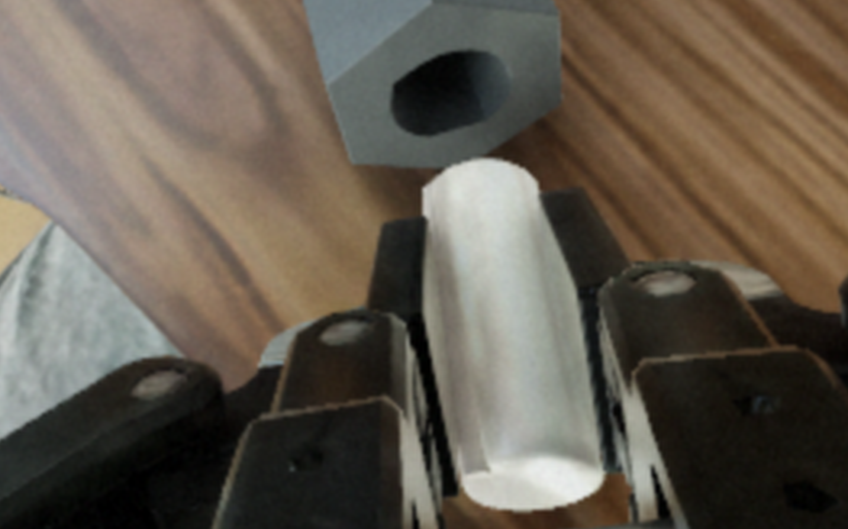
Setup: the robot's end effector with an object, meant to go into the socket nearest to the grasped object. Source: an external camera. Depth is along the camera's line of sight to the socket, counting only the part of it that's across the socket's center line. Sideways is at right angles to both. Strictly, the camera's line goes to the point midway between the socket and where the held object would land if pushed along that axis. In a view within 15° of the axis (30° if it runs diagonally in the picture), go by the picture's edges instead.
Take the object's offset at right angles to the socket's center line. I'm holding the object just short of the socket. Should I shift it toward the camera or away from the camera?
I should shift it toward the camera.

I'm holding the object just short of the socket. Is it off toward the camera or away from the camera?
It's off away from the camera.

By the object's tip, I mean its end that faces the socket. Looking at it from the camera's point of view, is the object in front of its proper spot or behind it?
behind

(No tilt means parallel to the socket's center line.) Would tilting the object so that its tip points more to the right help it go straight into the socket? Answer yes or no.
no

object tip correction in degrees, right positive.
-8

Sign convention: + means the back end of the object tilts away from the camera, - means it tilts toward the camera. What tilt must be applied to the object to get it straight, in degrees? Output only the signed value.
+4

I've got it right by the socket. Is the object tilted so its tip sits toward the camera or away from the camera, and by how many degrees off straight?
Tip away from the camera, 4°
